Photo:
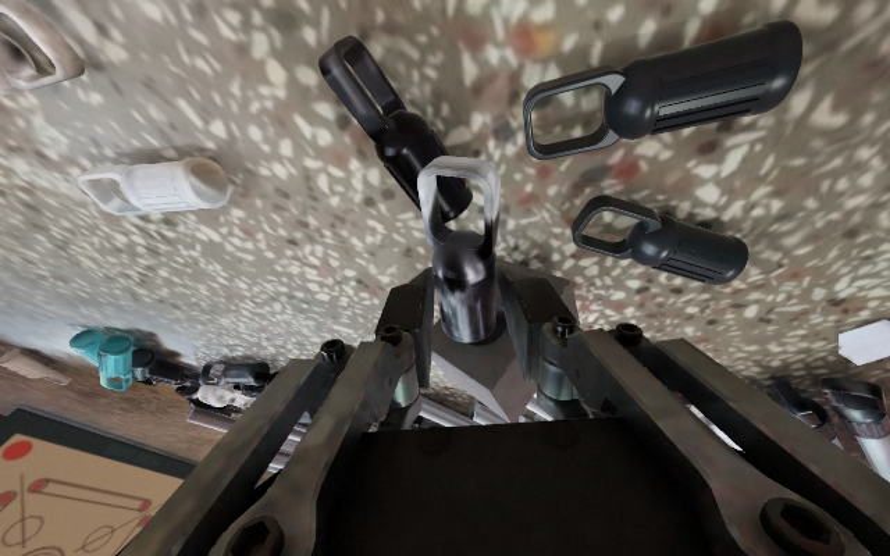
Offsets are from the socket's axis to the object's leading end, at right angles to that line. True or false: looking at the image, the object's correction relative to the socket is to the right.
True
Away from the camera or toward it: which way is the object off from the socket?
toward
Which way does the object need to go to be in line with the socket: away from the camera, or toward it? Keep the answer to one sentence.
It needs to go away from the camera.
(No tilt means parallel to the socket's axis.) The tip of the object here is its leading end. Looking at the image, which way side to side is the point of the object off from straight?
Left
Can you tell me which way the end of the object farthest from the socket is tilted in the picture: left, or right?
Right
